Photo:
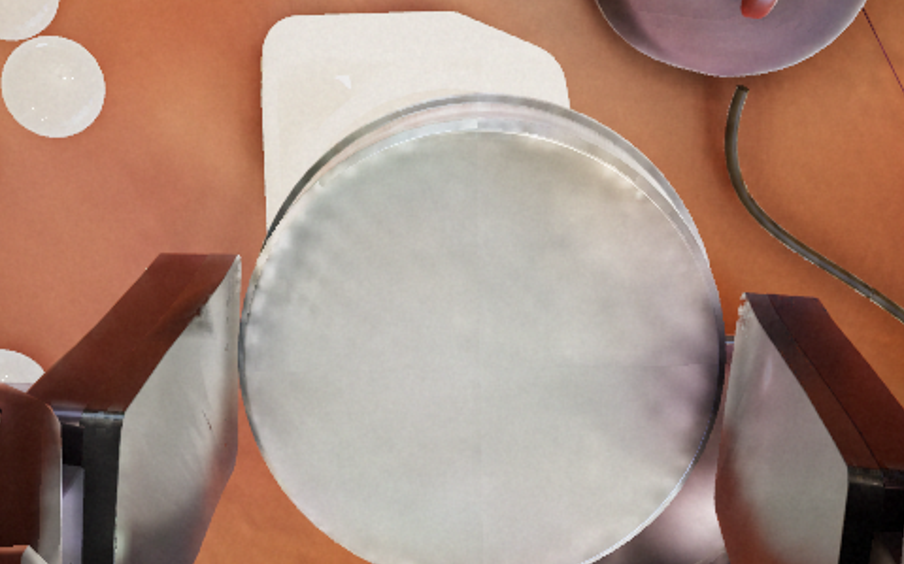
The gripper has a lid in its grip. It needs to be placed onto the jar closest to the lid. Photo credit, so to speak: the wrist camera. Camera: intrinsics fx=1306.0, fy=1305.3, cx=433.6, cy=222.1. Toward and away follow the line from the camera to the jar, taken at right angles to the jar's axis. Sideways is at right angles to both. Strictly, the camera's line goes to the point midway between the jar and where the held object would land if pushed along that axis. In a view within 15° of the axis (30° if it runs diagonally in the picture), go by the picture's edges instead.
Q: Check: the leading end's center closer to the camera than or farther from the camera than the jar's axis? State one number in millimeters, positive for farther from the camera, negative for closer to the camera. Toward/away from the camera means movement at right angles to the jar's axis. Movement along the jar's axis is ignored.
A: -2.5
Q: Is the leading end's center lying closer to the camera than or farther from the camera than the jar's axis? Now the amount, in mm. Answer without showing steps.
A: 2.5 mm closer
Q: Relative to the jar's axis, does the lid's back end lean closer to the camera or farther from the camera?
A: Closer
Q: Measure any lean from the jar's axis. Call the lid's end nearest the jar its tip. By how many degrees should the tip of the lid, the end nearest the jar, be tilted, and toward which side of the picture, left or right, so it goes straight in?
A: 9° to the left
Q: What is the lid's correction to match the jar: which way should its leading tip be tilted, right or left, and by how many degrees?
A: Left, 9 degrees
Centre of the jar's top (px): [444, 244]
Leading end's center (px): [480, 325]
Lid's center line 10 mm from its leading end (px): [480, 361]
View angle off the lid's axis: 18°
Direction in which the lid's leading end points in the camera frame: [0.04, -0.24, 0.97]
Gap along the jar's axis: 36.5 mm
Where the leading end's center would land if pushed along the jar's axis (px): [429, 230]
